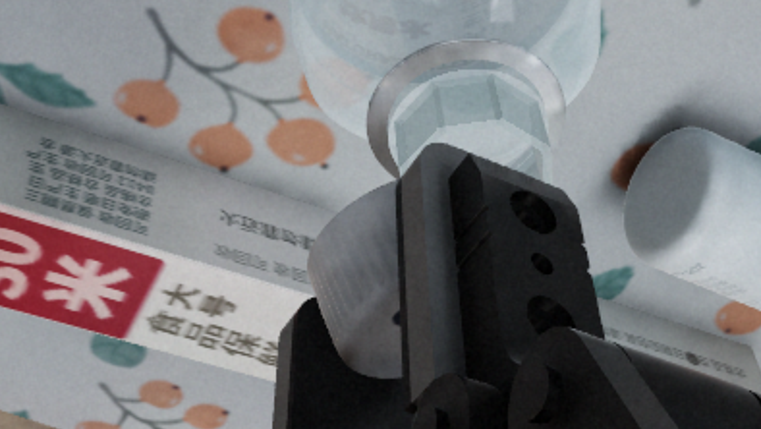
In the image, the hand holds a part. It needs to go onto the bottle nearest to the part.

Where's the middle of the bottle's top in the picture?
(477, 181)

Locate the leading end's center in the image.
(403, 238)

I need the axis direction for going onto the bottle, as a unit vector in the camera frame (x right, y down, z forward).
[-0.04, -0.58, 0.81]

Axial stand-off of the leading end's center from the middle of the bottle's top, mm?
9.5 mm

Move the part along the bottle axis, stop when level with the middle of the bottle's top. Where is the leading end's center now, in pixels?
(398, 193)

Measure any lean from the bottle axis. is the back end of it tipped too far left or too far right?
right

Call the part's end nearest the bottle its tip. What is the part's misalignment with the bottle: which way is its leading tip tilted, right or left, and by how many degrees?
Left, 16 degrees

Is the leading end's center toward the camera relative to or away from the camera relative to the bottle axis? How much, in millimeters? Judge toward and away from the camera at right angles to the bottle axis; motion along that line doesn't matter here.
away, 0.4 mm

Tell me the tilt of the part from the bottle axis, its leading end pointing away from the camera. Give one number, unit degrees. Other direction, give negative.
-13

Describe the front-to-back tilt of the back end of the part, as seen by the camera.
Leaning away from the camera
